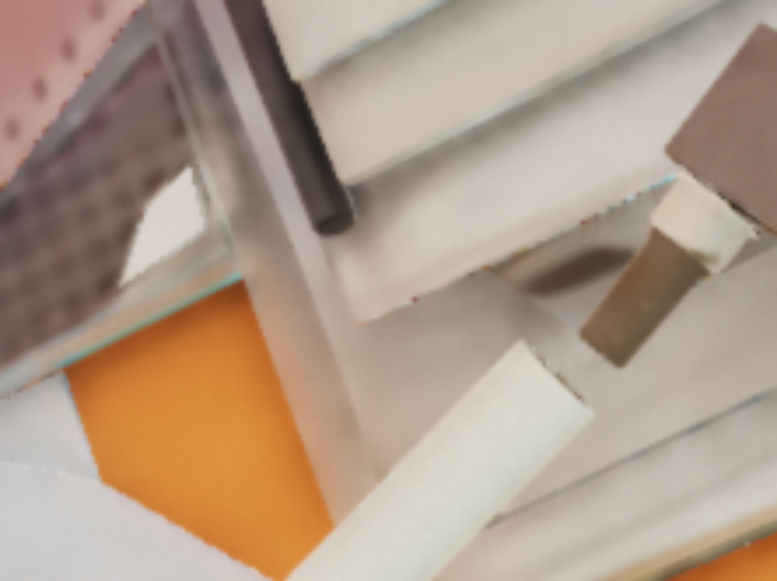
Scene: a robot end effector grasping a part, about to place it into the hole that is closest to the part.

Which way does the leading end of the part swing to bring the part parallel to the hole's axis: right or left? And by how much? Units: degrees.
6° left
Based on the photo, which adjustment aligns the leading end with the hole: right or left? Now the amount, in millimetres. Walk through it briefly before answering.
Leading end at (598, 352), hole at (557, 377)
Gap along the axis ≈ 6.4 mm
Pushed straight in, it lands at (567, 384)
Its miss has a component of 12.0 px right
Scale that way ≈ 7.1 px/mm
Offset = 12.0 / 7.1 = 1.7 mm
Answer: 1.7 mm left
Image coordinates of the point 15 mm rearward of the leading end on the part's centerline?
(664, 269)
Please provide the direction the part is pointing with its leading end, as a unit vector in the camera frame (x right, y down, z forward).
[-0.62, 0.78, -0.07]
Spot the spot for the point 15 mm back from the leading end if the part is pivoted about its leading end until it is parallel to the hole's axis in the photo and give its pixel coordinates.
(673, 277)
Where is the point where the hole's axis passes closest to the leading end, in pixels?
(589, 344)
